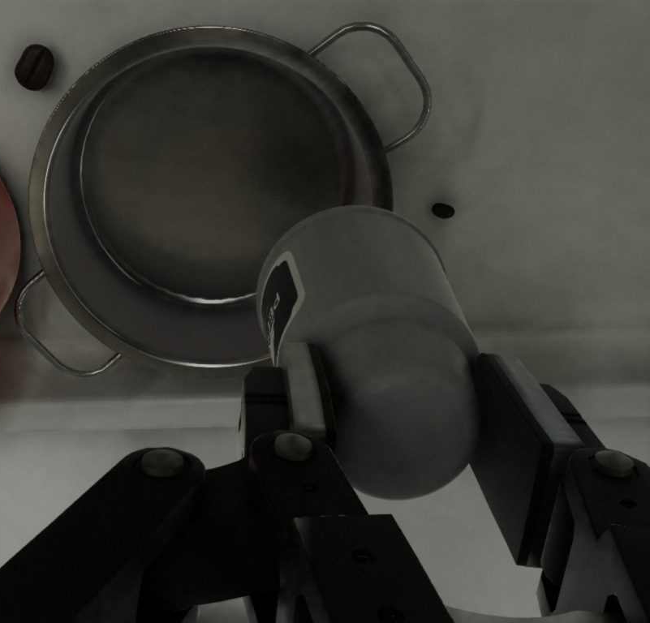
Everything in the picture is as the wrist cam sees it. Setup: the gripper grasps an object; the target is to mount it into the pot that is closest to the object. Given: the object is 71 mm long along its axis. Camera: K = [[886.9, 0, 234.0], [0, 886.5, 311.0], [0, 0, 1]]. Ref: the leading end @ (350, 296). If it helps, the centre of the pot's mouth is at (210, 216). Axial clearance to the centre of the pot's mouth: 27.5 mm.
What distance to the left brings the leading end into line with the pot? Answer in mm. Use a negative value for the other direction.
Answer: +32.4
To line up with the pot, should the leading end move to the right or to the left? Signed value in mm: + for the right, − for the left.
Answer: -32.4
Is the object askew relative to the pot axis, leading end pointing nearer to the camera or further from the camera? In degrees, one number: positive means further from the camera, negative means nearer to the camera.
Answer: +1
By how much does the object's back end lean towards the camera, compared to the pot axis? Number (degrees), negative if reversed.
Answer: +1
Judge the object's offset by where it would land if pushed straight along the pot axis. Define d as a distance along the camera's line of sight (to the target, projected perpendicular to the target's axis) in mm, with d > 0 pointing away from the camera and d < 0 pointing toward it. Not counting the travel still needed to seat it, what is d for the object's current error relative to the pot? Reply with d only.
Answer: 18.3
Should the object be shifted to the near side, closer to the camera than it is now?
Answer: Yes
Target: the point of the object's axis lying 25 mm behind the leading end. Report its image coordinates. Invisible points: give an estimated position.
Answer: (365, 336)
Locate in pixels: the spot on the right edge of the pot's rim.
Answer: (376, 188)
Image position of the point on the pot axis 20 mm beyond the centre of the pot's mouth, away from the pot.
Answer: (209, 239)
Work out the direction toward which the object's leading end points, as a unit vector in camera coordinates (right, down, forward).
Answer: [-0.01, -0.37, 0.93]
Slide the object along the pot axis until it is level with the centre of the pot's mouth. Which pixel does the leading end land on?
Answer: (337, 259)
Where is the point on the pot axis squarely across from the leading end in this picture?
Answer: (208, 249)
